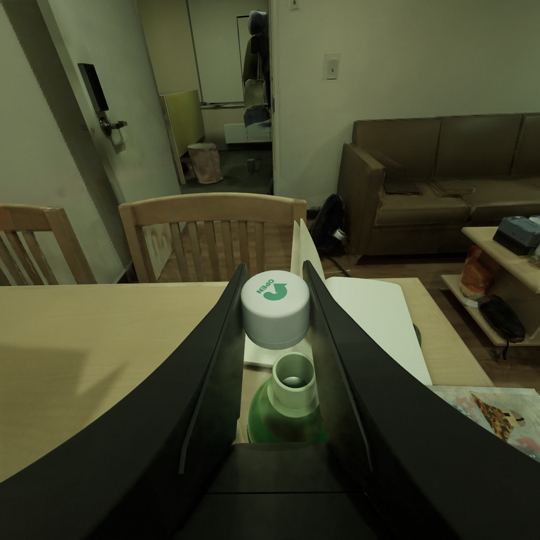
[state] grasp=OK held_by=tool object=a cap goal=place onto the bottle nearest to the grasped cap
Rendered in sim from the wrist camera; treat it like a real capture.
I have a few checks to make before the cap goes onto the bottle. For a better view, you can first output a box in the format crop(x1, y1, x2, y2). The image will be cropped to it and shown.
crop(200, 280, 360, 440)
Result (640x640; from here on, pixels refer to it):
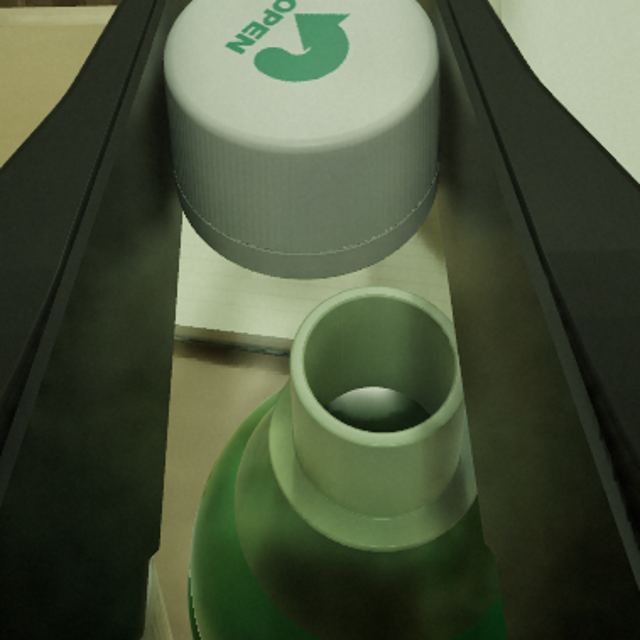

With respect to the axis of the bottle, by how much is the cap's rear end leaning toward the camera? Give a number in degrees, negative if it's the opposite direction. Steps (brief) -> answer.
If it were straight, the cap would be seen about 42° from end-on
It's seen about 40° from end-on
Its rear end leans 42 - 40 = 2° toward the camera, so its leading end points away from the camera
So: +2

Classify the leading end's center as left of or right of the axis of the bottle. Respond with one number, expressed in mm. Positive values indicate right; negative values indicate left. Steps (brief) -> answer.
Leading end at x=306, y=168, bottle at x=378, y=360
Gap along the axis ≈ 39.3 mm
Pushed straight on, it lands at x=314, y=359
Its miss has a component of 64.7 px left
Scale that way ≈ 7.11 px/mm
Offset = 64.7 / 7.11 = 9.1 mm
So: -9.1

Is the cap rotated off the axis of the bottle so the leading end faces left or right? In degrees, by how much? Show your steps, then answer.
Leading end at x=306, y=168
20 mm back along its center line: x=300, y=45
If it were straight, that would be at x=302, y=41
The difference has a component of 1.7 px left
At about 9.32 px/mm, that's 1.7 / 9.32 = 0.2 mm
Its rear end leans asin(0.2 / 20) = 1° that way, so its leading end points right
So: Right, 1°

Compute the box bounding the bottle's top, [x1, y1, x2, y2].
[288, 283, 469, 447]

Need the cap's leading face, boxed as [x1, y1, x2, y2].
[177, 76, 438, 281]

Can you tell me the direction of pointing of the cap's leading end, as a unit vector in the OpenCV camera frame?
[0.05, 0.78, 0.62]

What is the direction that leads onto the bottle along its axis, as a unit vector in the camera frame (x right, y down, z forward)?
[0.04, 0.80, 0.59]

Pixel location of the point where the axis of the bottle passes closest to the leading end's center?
x=383, y=168

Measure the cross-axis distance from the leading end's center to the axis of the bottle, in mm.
9.1 mm
